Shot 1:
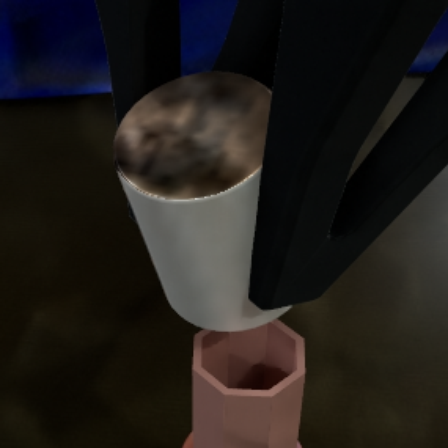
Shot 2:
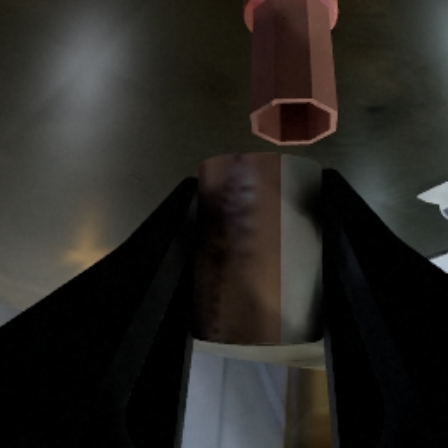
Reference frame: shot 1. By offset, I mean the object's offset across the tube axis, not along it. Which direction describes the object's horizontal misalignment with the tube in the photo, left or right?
Left
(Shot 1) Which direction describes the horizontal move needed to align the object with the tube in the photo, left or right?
Right
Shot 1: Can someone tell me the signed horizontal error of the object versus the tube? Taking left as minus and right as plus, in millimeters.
-2.8 mm
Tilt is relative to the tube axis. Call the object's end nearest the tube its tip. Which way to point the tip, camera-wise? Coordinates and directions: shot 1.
Toward the camera.
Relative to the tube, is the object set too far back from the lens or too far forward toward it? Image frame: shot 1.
Too far back from the lens, 7.8 mm.
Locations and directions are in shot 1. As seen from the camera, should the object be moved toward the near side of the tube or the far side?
near
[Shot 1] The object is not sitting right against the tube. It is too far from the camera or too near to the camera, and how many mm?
Too far from the camera, by 7.8 mm.
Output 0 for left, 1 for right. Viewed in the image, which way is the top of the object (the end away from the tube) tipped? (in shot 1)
0
